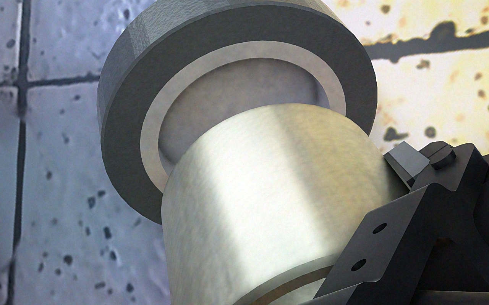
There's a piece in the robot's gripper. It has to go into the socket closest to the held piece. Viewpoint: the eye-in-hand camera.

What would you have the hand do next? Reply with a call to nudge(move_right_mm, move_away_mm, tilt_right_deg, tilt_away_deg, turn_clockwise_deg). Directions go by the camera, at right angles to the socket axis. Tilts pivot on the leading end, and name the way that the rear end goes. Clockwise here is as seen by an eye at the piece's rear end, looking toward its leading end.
nudge(0.7, 13.4, 1, 8, 0)

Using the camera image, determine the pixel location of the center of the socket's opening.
(247, 136)

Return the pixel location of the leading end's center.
(274, 201)

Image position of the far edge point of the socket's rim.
(271, 191)

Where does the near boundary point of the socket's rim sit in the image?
(216, 67)

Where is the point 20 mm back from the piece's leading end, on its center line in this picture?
(291, 245)

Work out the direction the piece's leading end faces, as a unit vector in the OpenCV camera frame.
[-0.20, -0.53, 0.83]

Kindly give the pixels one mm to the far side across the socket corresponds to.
1.9

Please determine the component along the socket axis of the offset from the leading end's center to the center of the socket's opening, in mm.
48.5

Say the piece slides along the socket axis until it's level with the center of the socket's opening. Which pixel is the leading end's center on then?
(234, 113)

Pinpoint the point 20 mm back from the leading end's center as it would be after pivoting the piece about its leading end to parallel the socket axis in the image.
(296, 250)

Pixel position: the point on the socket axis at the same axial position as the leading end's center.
(287, 225)
